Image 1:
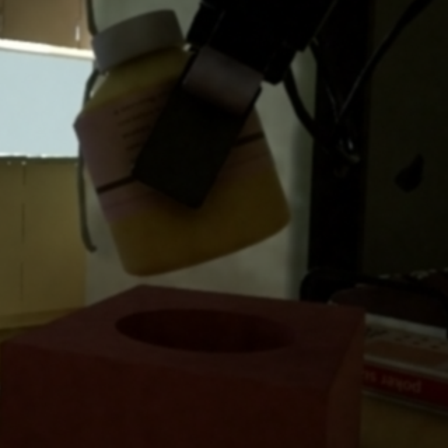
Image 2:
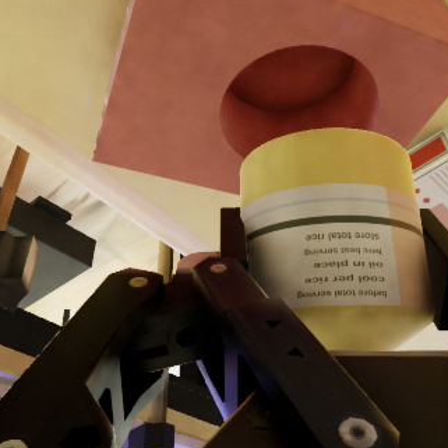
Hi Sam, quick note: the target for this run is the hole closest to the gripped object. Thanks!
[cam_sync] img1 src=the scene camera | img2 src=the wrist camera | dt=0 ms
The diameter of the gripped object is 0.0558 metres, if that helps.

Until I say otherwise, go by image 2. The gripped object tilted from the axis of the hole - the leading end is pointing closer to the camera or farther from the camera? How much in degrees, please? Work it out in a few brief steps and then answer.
If it were straight, the gripped object would be seen about 45° from end-on
It's seen about 65° from end-on
Its tail end leans 65 - 45 = 20° farther from the camera, so its leading end points closer to the camera
Answer: Closer, 20 degrees

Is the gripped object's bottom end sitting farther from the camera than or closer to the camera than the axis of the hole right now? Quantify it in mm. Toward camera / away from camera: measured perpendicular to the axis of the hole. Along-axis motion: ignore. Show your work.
Image 2: leading end at [322, 163], hole at [299, 115]
Image 1: leading end at [209, 251], hole at [205, 328]
Let g be the gap along the axis, d the offset away from image 2's camera, and s the offset to the right in image 2
s ≈ 4.1 mm
In image 2 it looks 17.0 mm out along the axis: 0.64 g + 0.77 d - 0.01 s = 17.0
In image 1 it looks 23.6 mm out along the axis: 0.97 g - 0.08 d - 0.21 s = 23.6
Solving: g = 25.3 mm, d = 1.1 mm
Answer: Farther, 1.1 mm

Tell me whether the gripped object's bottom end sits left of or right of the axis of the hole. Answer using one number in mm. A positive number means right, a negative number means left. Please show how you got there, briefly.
Leading end at [322, 163], hole at [299, 115]
Gap along the axis ≈ 25.2 mm
Pushed straight in, it lands at [311, 115]
Its miss has a component of 11.4 px right
Scale that way ≈ 2.78 px/mm
Offset = 11.4 / 2.78 = 4.1 mm
Answer: 4.1

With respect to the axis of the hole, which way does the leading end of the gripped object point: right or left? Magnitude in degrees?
Right, 8 degrees
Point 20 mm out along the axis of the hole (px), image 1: [207, 265]
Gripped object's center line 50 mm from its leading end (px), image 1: [157, 99]
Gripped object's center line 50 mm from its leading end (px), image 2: [335, 318]
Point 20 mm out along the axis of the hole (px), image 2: [307, 153]
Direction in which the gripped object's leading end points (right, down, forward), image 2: [-0.01, -0.92, 0.39]
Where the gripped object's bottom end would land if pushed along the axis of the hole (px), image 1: [206, 331]
